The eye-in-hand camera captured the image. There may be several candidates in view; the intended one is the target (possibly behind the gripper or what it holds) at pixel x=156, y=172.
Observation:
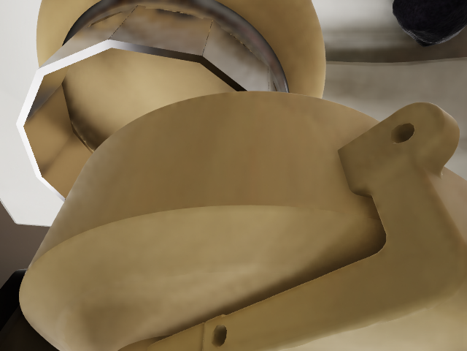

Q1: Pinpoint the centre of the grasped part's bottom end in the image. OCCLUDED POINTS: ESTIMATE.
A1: [249, 241]
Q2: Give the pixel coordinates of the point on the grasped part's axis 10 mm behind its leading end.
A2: [249, 288]
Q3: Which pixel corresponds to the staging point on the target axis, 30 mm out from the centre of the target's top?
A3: [117, 291]
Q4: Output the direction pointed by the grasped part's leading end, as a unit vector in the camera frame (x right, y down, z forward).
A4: [0.04, -0.70, 0.72]
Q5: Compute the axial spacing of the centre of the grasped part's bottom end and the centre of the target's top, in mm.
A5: 17.0
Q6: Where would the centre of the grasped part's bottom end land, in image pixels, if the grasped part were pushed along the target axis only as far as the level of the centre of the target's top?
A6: [251, 183]
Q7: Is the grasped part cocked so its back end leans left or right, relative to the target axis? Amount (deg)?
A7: 0.9° right
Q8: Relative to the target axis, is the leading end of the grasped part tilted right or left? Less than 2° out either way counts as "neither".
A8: neither
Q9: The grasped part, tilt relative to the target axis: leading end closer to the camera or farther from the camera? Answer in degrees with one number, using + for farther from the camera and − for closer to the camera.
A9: 0.0
